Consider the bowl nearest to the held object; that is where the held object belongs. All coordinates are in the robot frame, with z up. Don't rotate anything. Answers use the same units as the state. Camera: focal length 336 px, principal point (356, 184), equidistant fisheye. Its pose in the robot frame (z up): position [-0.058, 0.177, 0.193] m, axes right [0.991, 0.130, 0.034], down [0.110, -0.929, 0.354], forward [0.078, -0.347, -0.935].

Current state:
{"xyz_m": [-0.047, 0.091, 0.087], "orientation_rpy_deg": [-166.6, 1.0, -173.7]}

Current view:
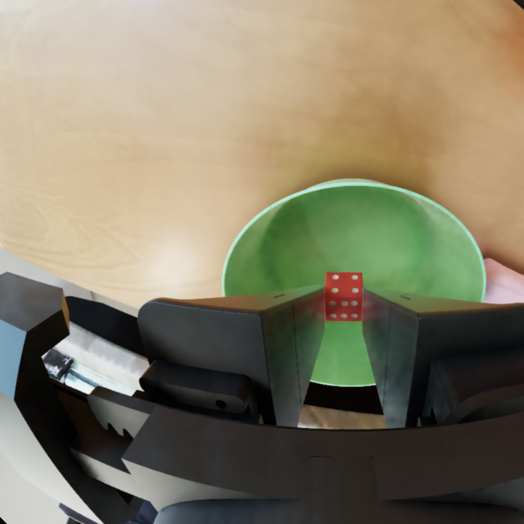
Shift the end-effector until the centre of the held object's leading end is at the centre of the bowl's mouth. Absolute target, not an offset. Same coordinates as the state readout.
[-0.040, 0.076, 0.085]
